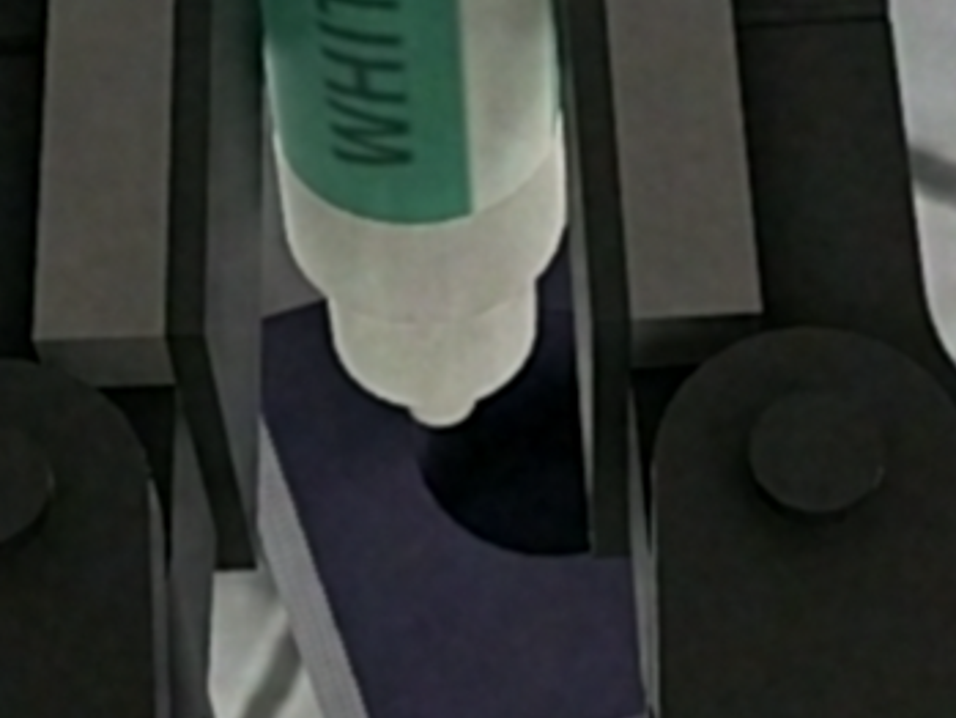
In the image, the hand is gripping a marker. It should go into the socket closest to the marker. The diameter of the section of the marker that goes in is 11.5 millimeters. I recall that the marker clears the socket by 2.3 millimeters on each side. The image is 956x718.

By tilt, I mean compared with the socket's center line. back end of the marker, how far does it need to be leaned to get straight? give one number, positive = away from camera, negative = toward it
-8°
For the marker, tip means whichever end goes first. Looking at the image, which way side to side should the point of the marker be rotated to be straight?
Left
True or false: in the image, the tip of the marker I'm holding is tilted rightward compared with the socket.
True
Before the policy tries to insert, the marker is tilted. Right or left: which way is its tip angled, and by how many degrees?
Right, 2 degrees
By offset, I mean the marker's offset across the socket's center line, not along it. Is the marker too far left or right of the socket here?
left
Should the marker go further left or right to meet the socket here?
right
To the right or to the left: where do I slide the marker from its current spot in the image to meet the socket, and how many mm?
To the right, 6 mm
